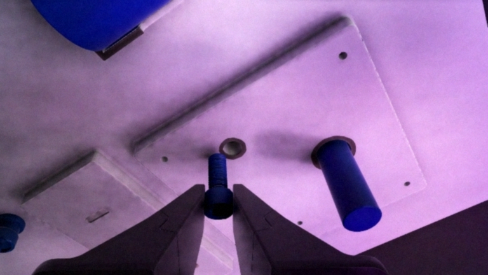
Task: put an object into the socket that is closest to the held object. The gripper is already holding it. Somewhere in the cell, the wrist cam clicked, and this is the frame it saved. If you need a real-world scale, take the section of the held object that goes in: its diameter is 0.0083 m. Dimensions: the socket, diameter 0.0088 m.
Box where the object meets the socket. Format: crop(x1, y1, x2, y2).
crop(160, 130, 260, 230)
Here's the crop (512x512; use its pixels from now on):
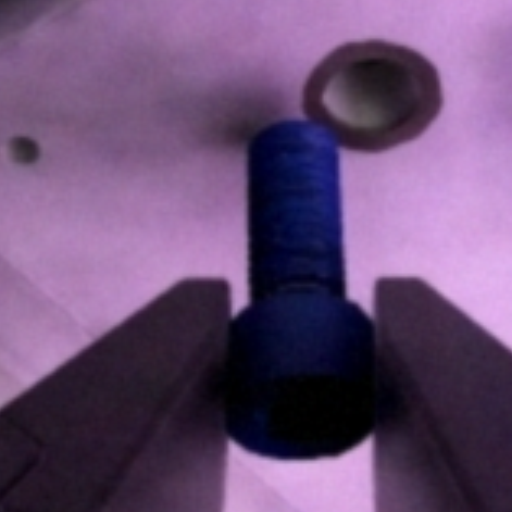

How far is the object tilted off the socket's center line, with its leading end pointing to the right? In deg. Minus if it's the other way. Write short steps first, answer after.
Leading end at (292, 149)
20 mm back along its center line: (299, 336)
If it were straight, that would be at (303, 313)
The difference has a component of 5.9 px to the left
At about 12.37 px/mm, that's 5.9 / 12.37 = 0.5 mm
Its back end leans asin(0.5 / 20) = 1° that way, so its leading end points to the right
Answer: 1

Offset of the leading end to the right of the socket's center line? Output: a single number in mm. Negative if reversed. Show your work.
Leading end at (292, 149), socket at (372, 97)
Gap along the axis ≈ 3.7 mm
Pushed straight in, it lands at (291, 122)
Its miss has a component of 83.5 px to the left
Scale that way ≈ 11.12 px/mm
Offset = 83.5 / 11.12 = 7.5 mm
Answer: -7.5

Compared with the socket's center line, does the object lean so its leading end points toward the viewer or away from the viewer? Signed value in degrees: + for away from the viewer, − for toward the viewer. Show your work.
Leading end at (292, 149)
20 mm back along its center line: (299, 336)
If it were straight, that would be at (303, 313)
The difference has a component of 23.5 px away from the viewer
At about 8.53 px/mm, that's 23.5 / 8.53 = 2.8 mm
Its back end leans asin(2.8 / 20) = 8° that way, so its leading end points toward the viewer
Answer: -8

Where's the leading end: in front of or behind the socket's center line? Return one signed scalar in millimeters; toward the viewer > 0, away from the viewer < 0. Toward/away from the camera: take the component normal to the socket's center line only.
-2.1

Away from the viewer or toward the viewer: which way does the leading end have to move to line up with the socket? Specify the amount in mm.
Toward, 2.1 mm

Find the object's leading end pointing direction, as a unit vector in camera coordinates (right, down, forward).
[-0.08, -0.72, 0.69]

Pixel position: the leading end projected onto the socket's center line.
(375, 124)

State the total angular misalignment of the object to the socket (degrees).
8 deg
